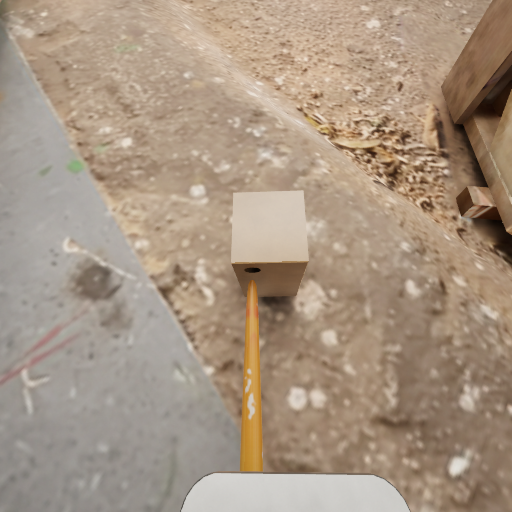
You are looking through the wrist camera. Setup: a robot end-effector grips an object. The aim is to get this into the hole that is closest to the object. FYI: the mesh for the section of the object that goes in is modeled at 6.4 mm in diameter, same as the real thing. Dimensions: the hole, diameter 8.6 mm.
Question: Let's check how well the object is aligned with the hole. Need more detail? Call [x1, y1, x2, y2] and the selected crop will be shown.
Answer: [200, 240, 300, 340]
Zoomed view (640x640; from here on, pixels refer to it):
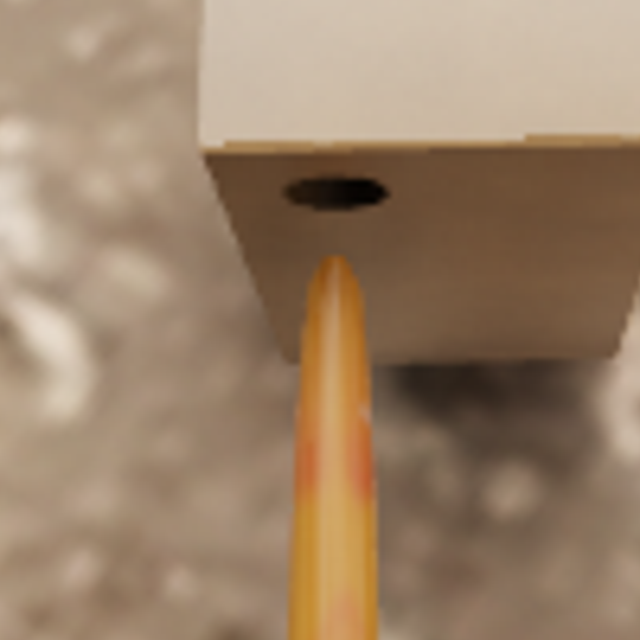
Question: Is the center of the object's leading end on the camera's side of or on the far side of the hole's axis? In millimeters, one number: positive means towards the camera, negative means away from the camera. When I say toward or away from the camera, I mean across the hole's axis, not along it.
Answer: -7.9
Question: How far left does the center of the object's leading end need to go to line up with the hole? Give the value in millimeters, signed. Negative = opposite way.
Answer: -0.1
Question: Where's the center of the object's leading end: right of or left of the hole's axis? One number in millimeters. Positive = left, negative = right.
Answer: 0.1
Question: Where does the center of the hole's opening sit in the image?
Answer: [335, 193]
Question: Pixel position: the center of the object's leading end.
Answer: [334, 258]
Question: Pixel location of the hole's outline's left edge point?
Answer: [282, 193]
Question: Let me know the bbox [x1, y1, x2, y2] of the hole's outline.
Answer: [283, 176, 388, 209]
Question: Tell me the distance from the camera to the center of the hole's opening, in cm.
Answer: 14.5 cm
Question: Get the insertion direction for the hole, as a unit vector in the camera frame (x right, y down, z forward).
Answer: [0.00, -0.93, 0.37]
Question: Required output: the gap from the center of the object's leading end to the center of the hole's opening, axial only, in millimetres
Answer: 3.2
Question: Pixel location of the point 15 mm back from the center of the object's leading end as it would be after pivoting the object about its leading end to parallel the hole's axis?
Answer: [334, 435]
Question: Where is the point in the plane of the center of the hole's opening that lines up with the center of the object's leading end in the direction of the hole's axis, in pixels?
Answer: [334, 223]
